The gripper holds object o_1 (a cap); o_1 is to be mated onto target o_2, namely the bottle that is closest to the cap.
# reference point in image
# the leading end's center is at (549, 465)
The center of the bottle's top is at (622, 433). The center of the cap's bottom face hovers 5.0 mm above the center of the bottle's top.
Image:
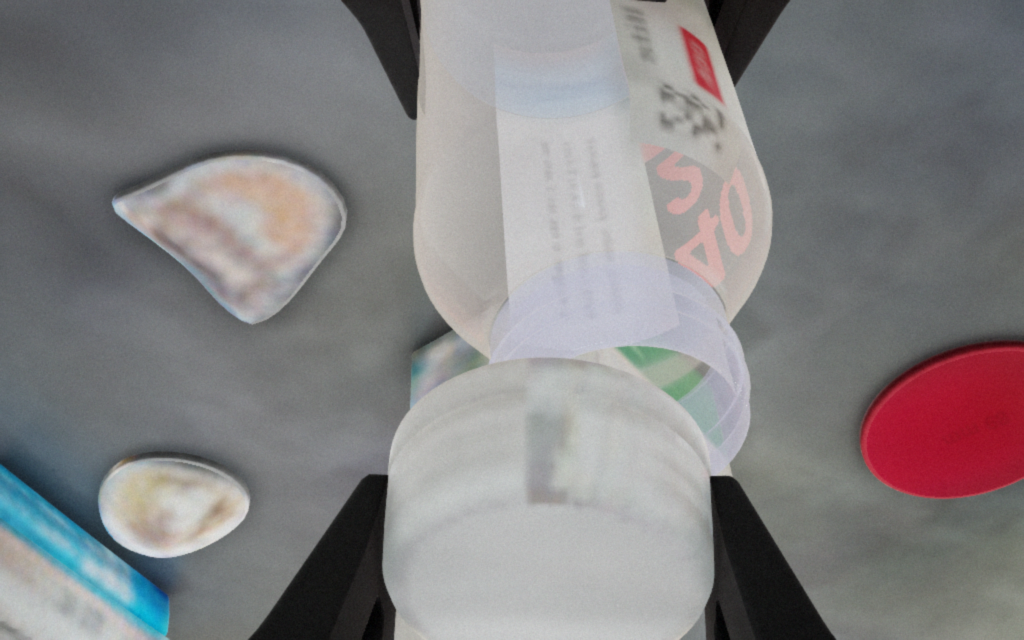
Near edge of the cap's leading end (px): (532, 350)
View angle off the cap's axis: 49°
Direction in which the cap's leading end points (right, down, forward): [0.04, -0.67, 0.74]
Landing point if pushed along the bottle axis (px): (546, 437)

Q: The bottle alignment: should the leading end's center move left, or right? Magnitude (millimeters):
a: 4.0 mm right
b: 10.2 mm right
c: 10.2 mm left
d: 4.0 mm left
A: b

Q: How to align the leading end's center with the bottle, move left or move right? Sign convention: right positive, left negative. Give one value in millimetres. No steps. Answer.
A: +10.2

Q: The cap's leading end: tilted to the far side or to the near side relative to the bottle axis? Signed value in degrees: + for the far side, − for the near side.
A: +1

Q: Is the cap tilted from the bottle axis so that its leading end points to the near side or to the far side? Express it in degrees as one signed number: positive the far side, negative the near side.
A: +1

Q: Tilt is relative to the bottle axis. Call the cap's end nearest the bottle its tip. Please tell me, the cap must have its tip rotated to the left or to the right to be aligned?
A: To the left.

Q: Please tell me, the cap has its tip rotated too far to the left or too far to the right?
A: Too far to the right.
